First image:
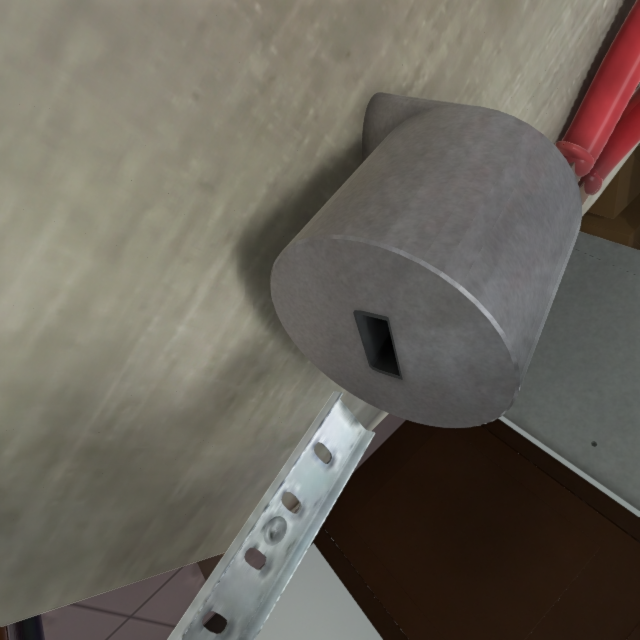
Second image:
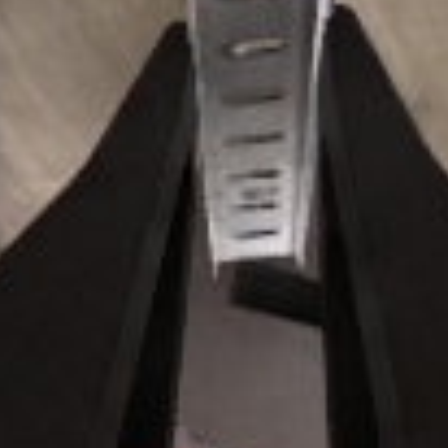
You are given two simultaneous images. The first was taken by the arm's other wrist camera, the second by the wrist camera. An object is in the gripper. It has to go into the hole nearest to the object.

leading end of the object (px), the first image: [354, 412]
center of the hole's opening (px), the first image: [378, 345]
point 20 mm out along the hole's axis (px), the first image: [339, 408]
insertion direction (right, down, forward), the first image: [0.52, -0.69, 0.50]
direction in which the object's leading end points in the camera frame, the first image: [0.54, -0.70, 0.47]
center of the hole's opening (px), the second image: [292, 297]
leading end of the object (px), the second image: [257, 264]
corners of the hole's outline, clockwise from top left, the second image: [245, 263], [349, 290], [339, 332], [234, 304]
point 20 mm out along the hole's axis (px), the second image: [297, 268]
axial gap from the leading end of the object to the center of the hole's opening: 15.9 mm
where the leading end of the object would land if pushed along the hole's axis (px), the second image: [255, 287]
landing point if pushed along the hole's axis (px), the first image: [383, 364]

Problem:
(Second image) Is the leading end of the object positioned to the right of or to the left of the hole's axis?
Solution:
left

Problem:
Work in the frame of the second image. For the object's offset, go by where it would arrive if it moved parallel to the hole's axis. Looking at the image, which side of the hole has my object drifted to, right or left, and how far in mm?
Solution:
Left, 7.4 mm

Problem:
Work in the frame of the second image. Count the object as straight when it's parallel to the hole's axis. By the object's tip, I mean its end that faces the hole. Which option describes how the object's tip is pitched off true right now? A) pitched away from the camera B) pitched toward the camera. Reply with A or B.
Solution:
B

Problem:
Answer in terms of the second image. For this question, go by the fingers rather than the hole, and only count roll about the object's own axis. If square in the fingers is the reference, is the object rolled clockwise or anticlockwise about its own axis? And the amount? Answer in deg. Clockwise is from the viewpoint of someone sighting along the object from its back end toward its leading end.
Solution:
7.8° anticlockwise

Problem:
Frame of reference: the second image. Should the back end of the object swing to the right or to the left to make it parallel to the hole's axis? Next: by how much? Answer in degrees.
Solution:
1.4° right

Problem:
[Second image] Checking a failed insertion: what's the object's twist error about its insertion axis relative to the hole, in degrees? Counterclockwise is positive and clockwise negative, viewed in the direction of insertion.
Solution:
20.9°

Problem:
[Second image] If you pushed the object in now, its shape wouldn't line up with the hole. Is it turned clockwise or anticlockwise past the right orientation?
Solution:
It's turned anticlockwise past it.

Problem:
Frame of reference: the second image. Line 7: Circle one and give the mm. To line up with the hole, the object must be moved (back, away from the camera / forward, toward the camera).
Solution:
Forward, toward the camera, 0.9 mm

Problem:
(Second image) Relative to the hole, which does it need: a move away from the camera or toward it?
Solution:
toward

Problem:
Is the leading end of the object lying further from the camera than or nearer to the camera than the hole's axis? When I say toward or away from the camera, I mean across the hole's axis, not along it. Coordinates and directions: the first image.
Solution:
further
